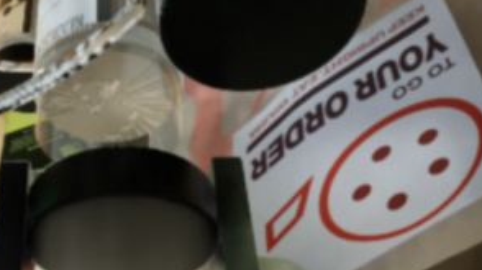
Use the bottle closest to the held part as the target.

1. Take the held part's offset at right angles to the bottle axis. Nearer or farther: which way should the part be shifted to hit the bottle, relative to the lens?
Farther
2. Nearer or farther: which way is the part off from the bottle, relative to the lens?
Nearer
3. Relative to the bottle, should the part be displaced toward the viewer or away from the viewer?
Away from the viewer
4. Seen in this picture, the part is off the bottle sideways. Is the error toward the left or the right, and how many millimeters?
Toward the right, 2.7 mm
